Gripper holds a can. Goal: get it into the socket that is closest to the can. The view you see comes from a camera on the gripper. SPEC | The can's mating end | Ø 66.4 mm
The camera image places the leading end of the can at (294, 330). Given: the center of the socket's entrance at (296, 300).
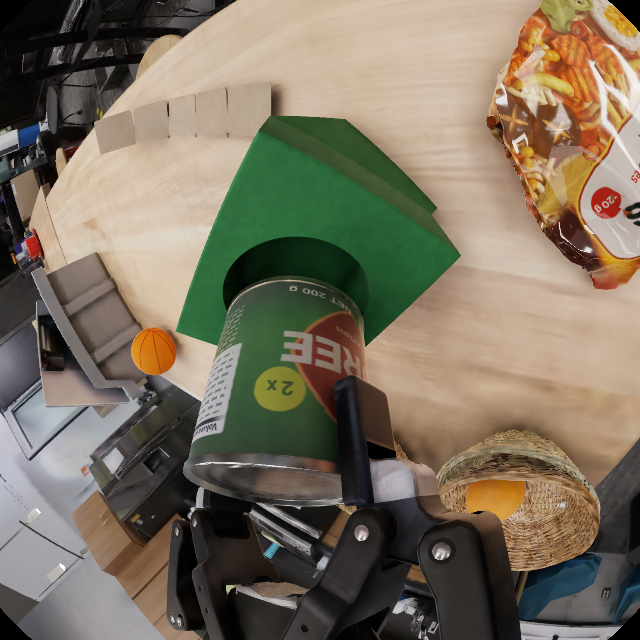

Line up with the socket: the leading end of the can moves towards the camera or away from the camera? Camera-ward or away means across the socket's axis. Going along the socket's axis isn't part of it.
towards

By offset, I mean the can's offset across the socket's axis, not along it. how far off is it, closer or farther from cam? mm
farther, 12 mm

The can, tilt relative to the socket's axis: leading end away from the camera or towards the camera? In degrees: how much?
away, 1 degree

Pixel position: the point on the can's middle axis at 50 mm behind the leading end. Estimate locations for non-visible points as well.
(285, 427)

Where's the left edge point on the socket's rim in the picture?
(223, 300)

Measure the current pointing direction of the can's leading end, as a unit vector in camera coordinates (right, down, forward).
[0.02, -0.71, 0.70]

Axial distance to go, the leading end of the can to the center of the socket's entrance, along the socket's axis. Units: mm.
8 mm

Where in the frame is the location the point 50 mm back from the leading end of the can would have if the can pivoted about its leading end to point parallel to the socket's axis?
(295, 428)
